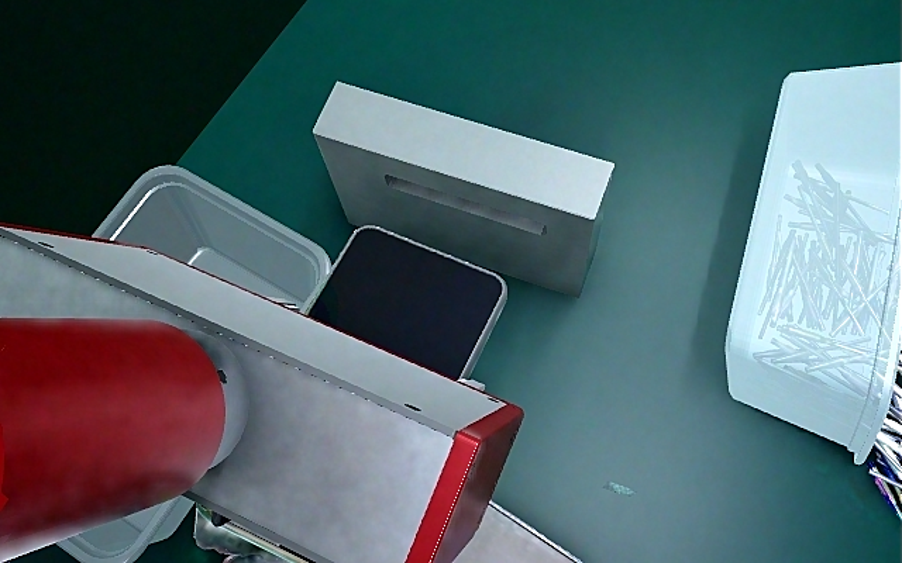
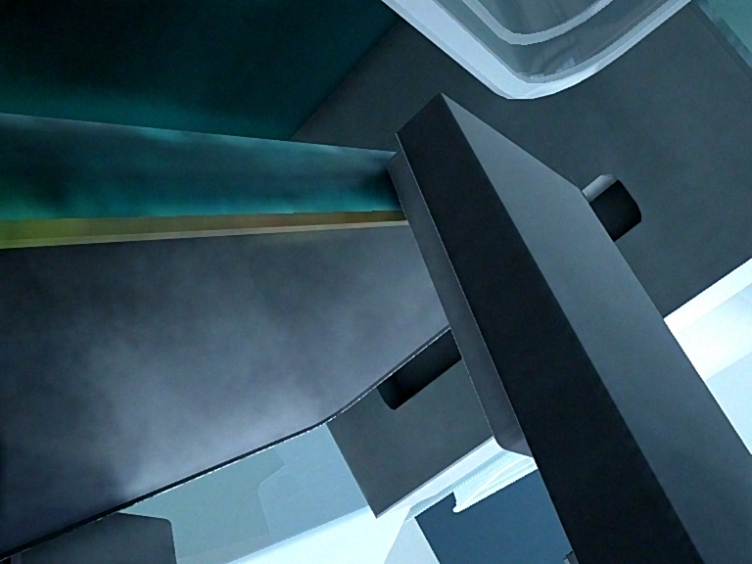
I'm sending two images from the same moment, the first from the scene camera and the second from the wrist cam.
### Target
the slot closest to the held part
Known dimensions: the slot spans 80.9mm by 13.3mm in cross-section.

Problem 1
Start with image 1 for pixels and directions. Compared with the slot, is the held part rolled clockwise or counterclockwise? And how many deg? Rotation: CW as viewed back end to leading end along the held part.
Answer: 0 degrees
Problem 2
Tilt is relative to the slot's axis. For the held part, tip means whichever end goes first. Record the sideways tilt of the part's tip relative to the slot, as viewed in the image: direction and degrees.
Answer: Right, 5°
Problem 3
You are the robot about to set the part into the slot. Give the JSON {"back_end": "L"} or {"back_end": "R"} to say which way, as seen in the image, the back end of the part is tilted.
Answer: {"back_end": "L"}
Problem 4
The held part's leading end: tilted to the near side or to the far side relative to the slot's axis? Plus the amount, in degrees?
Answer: far side, 6 degrees
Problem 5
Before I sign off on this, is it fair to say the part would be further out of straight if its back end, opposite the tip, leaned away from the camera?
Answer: No
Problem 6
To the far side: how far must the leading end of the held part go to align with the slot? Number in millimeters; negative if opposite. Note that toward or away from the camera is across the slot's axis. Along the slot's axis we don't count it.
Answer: 1
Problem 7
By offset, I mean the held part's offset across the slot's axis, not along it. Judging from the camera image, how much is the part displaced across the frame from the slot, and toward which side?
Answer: 4 mm toward the left
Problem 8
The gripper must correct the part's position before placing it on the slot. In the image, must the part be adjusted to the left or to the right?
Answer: To the right
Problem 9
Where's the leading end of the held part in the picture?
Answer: [436, 252]
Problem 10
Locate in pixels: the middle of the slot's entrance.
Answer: [464, 205]
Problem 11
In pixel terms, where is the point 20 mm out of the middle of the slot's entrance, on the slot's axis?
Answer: [449, 241]
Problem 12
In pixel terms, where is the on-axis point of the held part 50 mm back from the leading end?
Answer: [386, 343]
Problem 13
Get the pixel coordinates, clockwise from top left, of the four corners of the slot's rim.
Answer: [383, 173], [546, 224], [545, 236], [387, 186]
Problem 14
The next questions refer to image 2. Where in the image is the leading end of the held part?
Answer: [441, 306]
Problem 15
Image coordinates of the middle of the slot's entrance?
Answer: [491, 301]
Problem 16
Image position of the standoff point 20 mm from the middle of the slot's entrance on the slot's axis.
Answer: [445, 305]
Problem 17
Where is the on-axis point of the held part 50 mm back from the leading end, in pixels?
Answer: [305, 341]
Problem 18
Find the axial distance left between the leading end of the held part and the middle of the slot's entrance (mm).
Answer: 28 mm
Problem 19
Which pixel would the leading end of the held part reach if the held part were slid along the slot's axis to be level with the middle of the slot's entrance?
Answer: [505, 300]
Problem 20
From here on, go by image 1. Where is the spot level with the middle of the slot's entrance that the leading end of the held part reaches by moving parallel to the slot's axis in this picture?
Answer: [457, 201]
